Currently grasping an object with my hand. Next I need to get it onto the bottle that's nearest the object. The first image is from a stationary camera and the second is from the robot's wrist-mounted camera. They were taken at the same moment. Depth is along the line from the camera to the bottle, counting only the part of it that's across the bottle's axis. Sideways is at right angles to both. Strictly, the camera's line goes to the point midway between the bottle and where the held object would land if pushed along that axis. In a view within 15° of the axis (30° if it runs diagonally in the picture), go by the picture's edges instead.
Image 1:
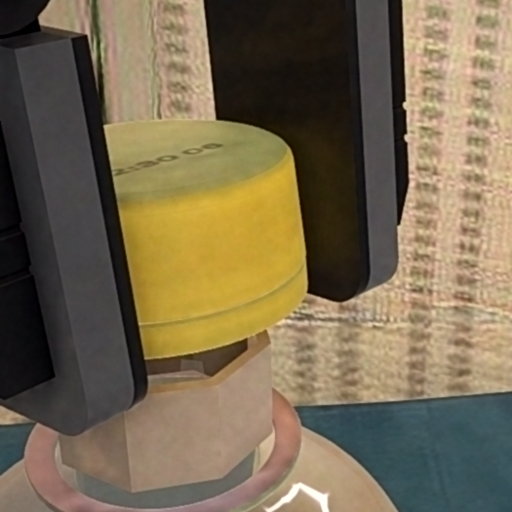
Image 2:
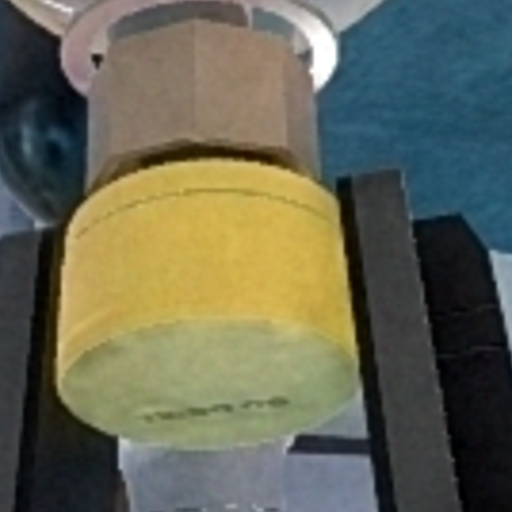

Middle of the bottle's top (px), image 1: x=160, y=332
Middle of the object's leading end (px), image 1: x=169, y=299
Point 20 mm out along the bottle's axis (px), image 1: x=148, y=177
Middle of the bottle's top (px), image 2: x=203, y=189
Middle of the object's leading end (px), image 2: x=210, y=241
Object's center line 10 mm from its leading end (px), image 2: x=212, y=326
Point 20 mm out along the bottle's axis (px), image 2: x=207, y=375
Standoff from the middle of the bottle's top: 5.2 mm
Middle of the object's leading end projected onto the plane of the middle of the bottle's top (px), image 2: x=209, y=196
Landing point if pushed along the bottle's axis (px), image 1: x=172, y=338
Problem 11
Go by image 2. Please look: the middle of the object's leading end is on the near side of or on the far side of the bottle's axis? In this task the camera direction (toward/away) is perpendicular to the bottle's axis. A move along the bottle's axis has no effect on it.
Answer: Far side
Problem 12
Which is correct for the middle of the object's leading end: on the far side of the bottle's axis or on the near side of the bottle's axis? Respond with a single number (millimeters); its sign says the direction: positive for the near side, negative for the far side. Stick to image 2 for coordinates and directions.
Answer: -1.8
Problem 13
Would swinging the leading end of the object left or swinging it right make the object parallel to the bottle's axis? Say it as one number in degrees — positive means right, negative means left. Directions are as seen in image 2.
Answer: 0
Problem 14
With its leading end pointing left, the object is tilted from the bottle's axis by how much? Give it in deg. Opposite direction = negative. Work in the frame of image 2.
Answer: 0
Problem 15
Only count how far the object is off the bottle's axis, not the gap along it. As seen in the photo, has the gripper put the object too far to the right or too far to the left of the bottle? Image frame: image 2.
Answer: It has put it too far to the right.
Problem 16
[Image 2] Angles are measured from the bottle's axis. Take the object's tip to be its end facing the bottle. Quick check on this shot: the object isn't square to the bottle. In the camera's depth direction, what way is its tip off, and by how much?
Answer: Away from the camera, 10°
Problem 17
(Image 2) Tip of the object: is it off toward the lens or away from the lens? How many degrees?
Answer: Away from the lens, 10°
